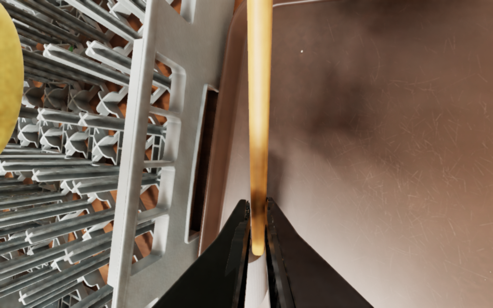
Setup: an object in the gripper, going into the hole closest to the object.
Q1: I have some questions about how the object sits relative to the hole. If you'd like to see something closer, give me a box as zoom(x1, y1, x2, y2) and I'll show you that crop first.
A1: zoom(200, 180, 300, 280)
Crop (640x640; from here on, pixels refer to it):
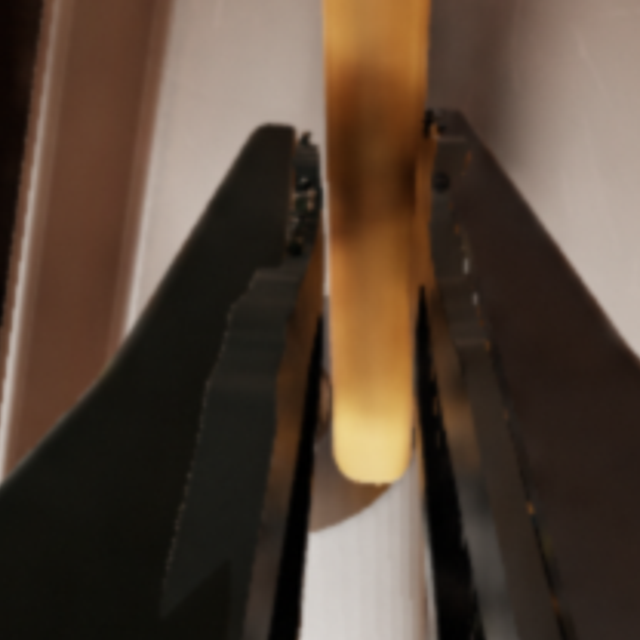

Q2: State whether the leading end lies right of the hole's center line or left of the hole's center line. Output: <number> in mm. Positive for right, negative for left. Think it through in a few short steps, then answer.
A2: Leading end at (372, 453), hole at (279, 402)
Gap along the axis ≈ 0.1 mm
Pushed straight in, it lands at (372, 454)
Its miss has a component of 90.3 px right
Scale that way ≈ 10.7 px/mm
Offset = 90.3 / 10.7 = 8.4 mm
Final answer: 8.4

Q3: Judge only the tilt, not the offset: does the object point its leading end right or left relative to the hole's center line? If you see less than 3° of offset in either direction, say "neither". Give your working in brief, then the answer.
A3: Leading end at (372, 453)
30 mm back along its center line: (374, 219)
If it were straight, that would be at (366, 214)
The difference has a component of 7.5 px right
At about 12.51 px/mm, that's 7.5 / 12.51 = 0.6 mm
Its rear end leans asin(0.6 / 30) = 1° that way, so its leading end points left
Final answer: neither

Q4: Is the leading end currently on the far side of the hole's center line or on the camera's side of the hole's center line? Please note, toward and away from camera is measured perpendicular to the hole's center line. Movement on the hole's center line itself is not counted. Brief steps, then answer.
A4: Leading end at (372, 453), hole at (279, 402)
Gap along the axis ≈ 0.1 mm
Pushed straight in, it lands at (372, 454)
Its miss has a component of 56.9 px towards the camera
Scale that way ≈ 9.49 px/mm
Offset = 56.9 / 9.49 = 6.0 mm
Final answer: Camera's side

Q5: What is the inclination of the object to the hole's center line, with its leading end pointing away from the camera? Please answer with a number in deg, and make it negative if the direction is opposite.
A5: 1
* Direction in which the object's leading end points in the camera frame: [0.02, 0.86, 0.51]
